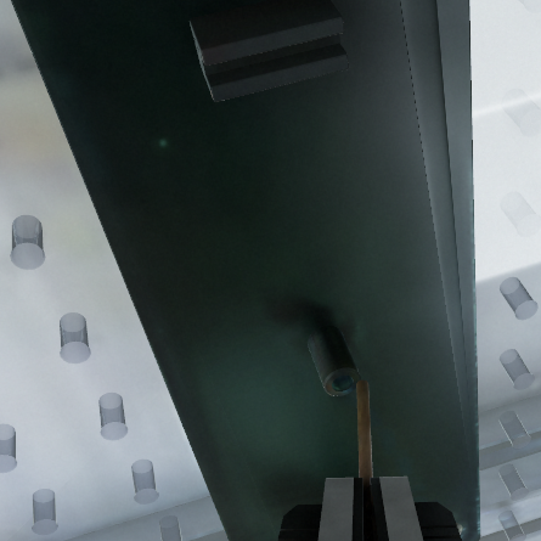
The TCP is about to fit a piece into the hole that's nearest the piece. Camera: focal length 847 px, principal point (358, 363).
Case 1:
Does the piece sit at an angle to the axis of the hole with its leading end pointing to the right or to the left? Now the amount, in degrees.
13° right
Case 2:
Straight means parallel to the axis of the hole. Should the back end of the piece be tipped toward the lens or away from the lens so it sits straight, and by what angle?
Away from the lens, 9°
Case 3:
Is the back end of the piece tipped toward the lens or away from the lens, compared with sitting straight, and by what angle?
Toward the lens, 9°
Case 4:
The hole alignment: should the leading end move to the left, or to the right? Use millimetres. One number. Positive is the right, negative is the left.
-4
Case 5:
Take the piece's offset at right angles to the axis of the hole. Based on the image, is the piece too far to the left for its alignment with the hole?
No
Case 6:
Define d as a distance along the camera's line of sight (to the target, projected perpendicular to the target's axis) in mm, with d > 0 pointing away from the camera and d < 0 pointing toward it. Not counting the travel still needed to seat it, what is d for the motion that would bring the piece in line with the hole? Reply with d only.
-2
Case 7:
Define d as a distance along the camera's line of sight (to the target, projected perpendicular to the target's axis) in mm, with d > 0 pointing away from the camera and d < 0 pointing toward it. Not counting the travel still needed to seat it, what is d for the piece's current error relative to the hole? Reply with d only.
2
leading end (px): (362, 383)
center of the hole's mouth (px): (342, 383)
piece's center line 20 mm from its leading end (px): (365, 451)
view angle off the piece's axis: 40°
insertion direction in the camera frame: [-0.28, -0.66, 0.69]
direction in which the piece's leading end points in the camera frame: [-0.02, -0.62, 0.78]
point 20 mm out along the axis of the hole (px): (371, 454)
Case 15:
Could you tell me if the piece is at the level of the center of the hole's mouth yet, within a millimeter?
yes
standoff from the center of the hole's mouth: 1 mm
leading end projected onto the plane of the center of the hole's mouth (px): (361, 381)
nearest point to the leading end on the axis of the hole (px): (343, 385)
